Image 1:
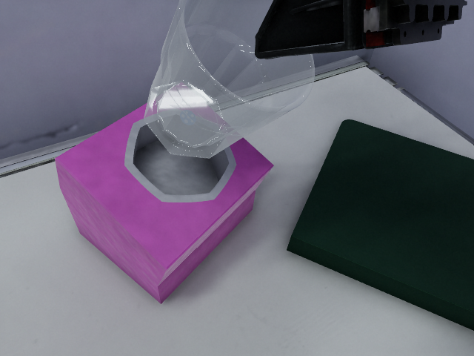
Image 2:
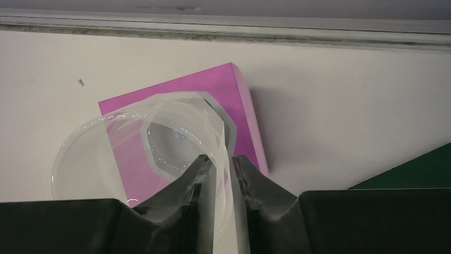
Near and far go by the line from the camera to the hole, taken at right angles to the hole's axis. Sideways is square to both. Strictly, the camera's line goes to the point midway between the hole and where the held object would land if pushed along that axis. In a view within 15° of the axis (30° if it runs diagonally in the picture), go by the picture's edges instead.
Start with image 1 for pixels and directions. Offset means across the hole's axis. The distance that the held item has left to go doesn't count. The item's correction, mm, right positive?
5 mm
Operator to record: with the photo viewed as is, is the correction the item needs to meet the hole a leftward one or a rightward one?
Rightward
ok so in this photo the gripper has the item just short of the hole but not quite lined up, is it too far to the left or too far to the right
too far to the left
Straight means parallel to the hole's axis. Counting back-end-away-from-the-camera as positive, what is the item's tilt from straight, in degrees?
-5 degrees
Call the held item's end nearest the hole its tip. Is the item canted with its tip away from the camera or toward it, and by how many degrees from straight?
Tip away from the camera, 5°
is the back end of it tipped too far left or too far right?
right
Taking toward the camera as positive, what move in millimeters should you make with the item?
11 mm
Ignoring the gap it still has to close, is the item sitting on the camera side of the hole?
No
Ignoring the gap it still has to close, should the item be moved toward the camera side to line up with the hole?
Yes
